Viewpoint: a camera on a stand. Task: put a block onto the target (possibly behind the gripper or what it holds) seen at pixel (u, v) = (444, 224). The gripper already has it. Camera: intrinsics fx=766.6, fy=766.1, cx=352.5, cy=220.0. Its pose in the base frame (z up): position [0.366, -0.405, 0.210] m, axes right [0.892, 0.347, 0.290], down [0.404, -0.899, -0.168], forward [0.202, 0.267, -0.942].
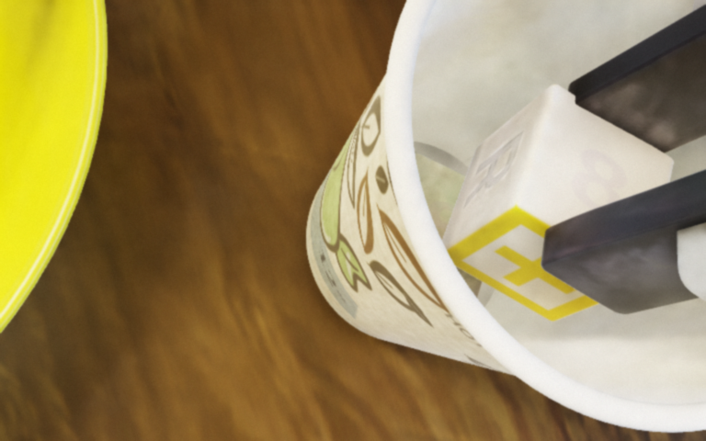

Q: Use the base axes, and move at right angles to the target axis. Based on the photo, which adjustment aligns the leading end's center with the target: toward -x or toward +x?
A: -x
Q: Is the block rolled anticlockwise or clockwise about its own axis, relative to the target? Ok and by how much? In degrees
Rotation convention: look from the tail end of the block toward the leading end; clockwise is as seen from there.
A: Clockwise, 5 deg
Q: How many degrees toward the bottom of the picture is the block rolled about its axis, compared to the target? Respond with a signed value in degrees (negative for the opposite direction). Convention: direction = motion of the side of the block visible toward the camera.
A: -5
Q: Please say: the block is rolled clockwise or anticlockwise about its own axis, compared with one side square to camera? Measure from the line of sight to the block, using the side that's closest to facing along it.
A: Anticlockwise
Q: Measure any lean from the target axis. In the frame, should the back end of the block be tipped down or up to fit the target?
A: down
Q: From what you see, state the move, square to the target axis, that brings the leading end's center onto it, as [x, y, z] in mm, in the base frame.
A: [-3.9, 5.9, 0.0]
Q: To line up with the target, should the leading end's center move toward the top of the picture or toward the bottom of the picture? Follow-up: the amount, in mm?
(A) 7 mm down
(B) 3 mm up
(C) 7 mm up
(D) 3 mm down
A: C
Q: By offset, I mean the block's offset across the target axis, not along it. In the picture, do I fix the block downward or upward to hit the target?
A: Fix it upward in the picture.
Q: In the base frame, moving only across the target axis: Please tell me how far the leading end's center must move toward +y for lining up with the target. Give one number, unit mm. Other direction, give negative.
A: 6
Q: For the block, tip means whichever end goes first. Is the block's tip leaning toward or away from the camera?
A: It's leaning toward the camera.
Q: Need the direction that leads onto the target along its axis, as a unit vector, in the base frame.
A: [0.00, 0.00, -1.00]
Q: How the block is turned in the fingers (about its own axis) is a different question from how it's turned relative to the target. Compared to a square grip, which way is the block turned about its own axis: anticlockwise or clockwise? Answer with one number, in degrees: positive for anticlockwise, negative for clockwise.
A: -6
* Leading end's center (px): [512, 232]
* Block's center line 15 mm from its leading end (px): [555, 207]
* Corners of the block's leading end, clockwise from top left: [475, 145], [582, 211], [552, 324], [434, 256]
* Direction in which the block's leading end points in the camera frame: [-0.38, 0.35, 0.86]
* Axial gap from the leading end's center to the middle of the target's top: 32 mm
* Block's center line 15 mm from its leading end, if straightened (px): [550, 220]
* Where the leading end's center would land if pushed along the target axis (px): [450, 252]
